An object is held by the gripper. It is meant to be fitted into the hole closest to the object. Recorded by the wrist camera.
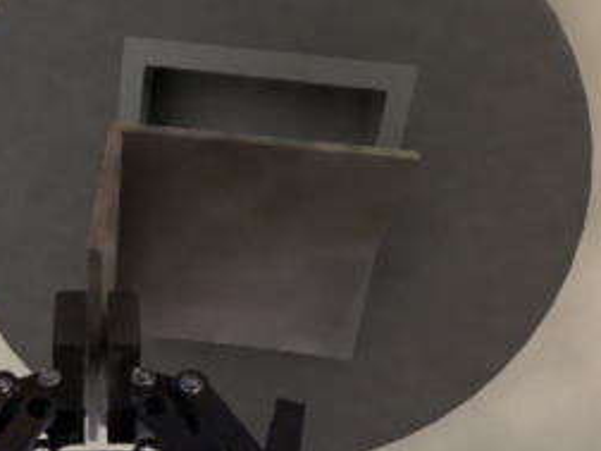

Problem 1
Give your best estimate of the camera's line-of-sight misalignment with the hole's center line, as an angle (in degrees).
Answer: 17°
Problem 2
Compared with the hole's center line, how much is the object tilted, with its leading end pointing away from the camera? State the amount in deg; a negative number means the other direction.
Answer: -27
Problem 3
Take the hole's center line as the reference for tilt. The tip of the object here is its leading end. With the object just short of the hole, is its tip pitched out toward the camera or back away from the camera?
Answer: Out toward the camera
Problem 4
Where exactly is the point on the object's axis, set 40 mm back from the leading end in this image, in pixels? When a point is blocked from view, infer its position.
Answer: [237, 379]
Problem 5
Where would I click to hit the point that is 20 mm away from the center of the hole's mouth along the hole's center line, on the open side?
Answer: [243, 227]
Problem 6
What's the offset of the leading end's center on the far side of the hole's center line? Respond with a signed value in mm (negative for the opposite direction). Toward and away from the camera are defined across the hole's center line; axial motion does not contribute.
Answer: -0.9
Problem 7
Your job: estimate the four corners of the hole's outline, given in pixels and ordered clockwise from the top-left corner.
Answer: [144, 64], [388, 90], [334, 337], [121, 305]
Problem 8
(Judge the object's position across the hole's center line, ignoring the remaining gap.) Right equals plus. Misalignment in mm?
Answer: -2.0 mm
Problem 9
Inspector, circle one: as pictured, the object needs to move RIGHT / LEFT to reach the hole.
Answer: Right
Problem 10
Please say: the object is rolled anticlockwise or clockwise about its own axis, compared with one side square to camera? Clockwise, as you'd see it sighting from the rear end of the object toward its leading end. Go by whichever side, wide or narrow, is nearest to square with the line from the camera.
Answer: Clockwise
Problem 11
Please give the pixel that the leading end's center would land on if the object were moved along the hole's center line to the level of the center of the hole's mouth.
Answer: [237, 204]
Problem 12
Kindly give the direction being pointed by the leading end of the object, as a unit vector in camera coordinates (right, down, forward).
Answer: [0.10, -0.72, 0.69]
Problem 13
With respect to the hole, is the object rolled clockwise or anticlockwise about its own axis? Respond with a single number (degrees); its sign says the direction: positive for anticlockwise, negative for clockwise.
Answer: -1
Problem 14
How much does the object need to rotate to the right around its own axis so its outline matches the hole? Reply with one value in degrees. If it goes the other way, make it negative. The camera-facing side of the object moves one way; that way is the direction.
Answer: -1
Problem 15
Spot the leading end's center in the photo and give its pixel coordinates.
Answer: [236, 250]
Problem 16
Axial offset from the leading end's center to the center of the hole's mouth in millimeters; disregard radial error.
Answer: Unclear at this size: roughly 28 to 52 mm. A closer look would settle it.
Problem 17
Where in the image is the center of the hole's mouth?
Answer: [243, 207]
